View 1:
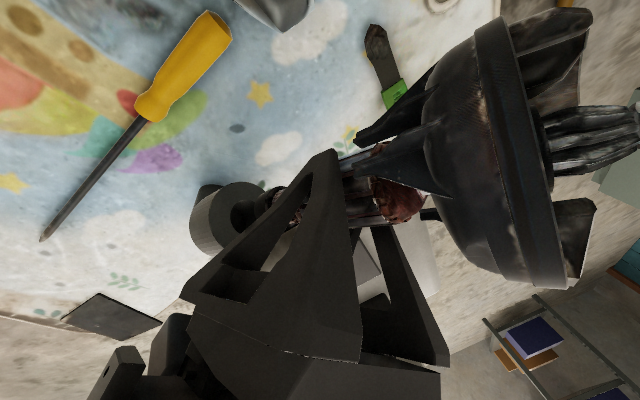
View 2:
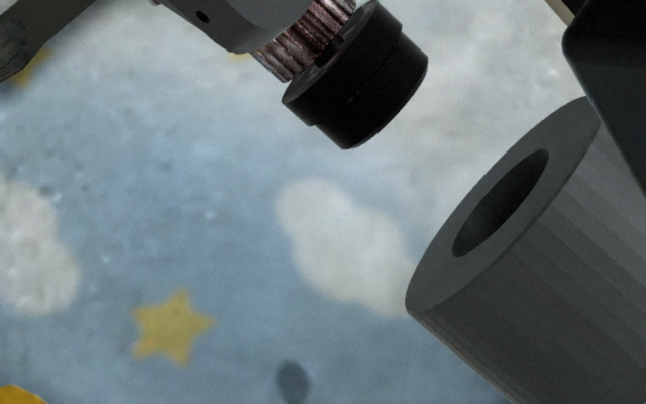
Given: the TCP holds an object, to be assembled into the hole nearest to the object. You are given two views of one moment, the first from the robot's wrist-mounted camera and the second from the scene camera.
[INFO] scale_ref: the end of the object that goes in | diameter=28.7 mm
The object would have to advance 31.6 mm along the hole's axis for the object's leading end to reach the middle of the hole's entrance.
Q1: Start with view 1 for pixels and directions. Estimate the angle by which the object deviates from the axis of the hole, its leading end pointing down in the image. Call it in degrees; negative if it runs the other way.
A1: -3
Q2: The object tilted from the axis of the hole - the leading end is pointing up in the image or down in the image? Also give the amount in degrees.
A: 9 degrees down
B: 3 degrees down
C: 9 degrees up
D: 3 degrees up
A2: D
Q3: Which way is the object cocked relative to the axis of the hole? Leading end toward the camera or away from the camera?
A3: Away
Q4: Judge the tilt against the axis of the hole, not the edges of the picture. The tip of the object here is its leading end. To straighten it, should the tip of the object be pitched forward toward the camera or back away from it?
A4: The tip should be pitched forward toward the camera.
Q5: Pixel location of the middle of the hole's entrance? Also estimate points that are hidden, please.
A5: (248, 217)
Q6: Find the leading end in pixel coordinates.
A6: (269, 210)
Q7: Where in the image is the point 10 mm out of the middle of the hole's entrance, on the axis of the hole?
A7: (254, 215)
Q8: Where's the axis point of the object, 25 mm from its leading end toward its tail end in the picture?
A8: (291, 205)
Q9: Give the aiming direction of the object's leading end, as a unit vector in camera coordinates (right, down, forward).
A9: [-0.70, 0.16, 0.69]
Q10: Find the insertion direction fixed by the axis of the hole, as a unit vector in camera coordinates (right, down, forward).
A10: [-0.73, 0.22, 0.65]
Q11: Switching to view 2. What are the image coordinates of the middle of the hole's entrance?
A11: (499, 202)
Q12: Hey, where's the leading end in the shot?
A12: (387, 106)
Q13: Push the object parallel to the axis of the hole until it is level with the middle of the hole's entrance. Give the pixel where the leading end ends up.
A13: (499, 203)
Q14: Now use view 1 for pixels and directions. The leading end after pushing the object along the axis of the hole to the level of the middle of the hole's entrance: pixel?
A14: (247, 217)
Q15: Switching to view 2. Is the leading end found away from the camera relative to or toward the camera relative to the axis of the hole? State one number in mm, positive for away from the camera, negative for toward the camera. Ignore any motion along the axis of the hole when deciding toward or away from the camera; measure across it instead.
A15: -0.3
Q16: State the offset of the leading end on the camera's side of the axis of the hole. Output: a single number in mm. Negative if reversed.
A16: 0.3
